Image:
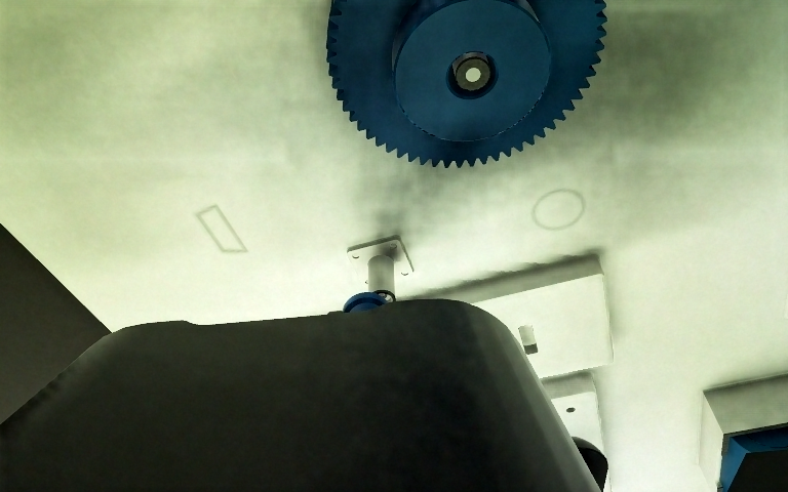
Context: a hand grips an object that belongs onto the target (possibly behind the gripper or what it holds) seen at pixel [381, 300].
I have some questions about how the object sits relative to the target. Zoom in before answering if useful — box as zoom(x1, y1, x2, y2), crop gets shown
zoom(300, 270, 410, 380)
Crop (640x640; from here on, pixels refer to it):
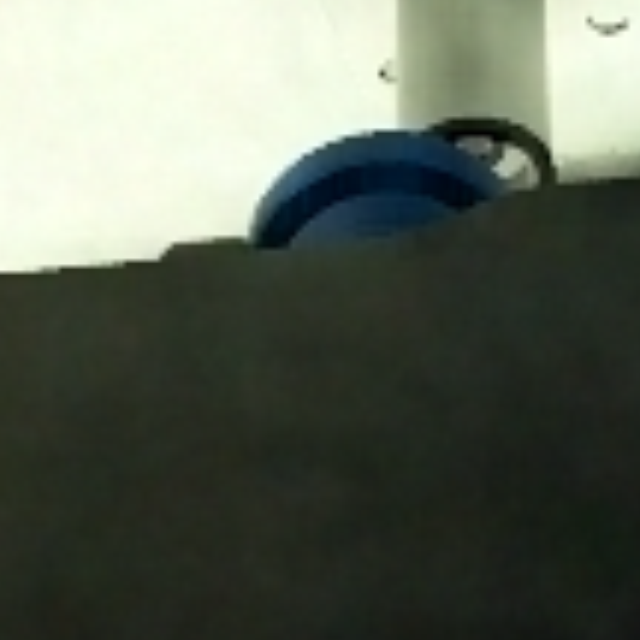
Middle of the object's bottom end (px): (389, 254)
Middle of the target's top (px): (474, 180)
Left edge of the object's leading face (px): (243, 256)
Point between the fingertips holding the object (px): (363, 310)
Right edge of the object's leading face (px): (535, 252)
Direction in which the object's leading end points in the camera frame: [-0.03, -0.38, 0.92]
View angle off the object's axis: 28.8°
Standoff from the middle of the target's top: 4.9 mm
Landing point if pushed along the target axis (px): (389, 183)
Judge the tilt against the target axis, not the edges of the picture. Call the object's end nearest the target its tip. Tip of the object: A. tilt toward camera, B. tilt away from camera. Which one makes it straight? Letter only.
A
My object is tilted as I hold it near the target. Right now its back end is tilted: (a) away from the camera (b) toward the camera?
b
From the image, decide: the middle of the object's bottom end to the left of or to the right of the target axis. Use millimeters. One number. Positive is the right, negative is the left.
-4.4
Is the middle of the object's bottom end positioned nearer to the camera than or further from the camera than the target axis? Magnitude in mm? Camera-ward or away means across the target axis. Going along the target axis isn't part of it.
Further, 0.1 mm
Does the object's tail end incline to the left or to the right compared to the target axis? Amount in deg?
Left, 0.6°
